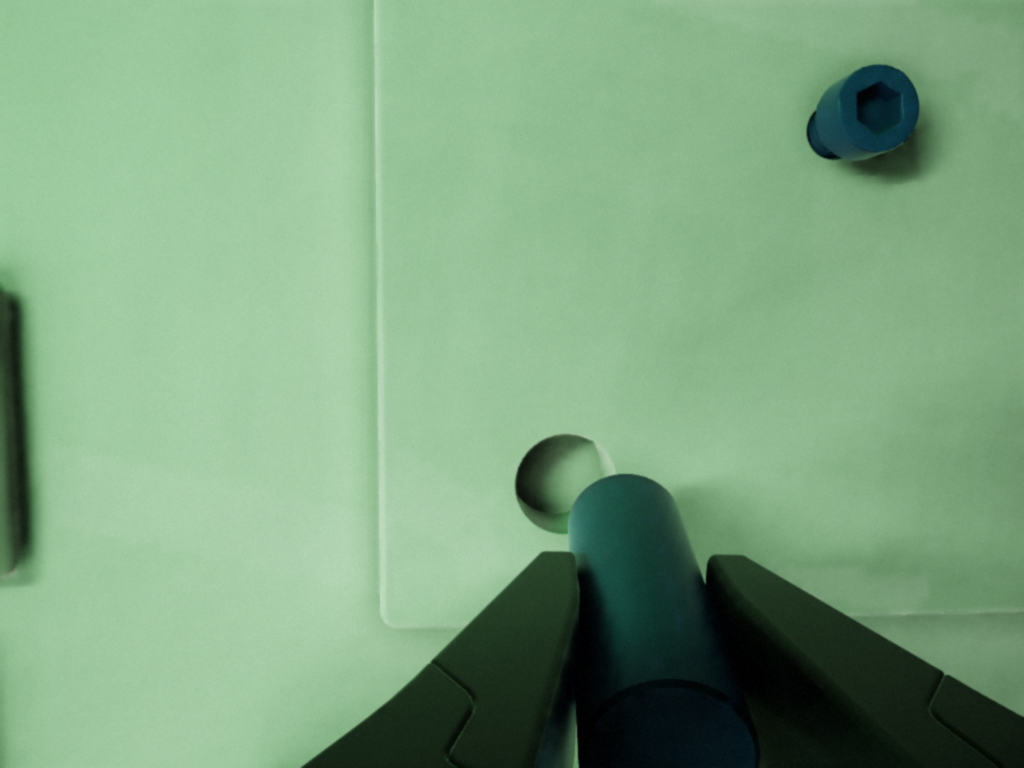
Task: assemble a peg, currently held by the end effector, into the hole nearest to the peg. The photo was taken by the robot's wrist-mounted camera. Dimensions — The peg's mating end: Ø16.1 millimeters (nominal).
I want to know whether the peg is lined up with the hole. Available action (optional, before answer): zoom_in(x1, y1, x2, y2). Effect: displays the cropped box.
zoom_in(440, 258, 950, 768)
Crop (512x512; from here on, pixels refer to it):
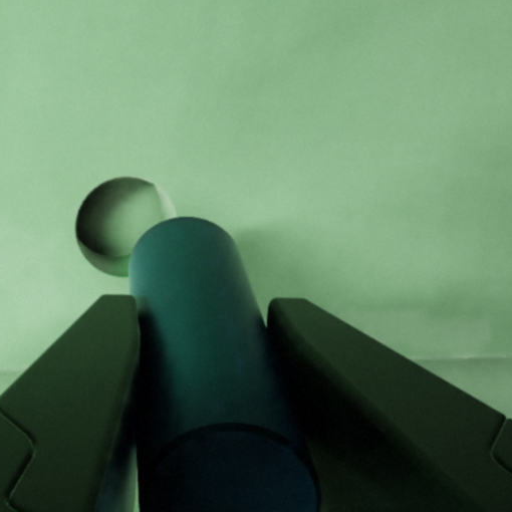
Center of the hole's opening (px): [126, 227]
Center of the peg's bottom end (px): [185, 268]
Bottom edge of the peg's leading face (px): [183, 319]
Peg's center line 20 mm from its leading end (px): [198, 339]
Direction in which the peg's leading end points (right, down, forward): [0.04, -0.28, 0.96]
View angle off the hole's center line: 15°
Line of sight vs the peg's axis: 25°
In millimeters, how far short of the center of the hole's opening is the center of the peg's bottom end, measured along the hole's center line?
Hard to tell from nearly end-on: roughly 20 to 36 mm. A look from the side would help.
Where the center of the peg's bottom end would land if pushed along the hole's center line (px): [156, 233]
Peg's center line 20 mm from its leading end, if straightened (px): [220, 311]
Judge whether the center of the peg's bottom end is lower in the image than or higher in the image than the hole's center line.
Lower
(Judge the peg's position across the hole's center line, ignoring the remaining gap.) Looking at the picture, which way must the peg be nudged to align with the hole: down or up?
Up
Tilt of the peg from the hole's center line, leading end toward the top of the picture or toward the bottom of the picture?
Up
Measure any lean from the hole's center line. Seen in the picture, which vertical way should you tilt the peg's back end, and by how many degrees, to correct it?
Up, 10°
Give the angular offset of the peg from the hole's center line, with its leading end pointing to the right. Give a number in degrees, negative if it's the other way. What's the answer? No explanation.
7
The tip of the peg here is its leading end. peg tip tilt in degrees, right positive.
7
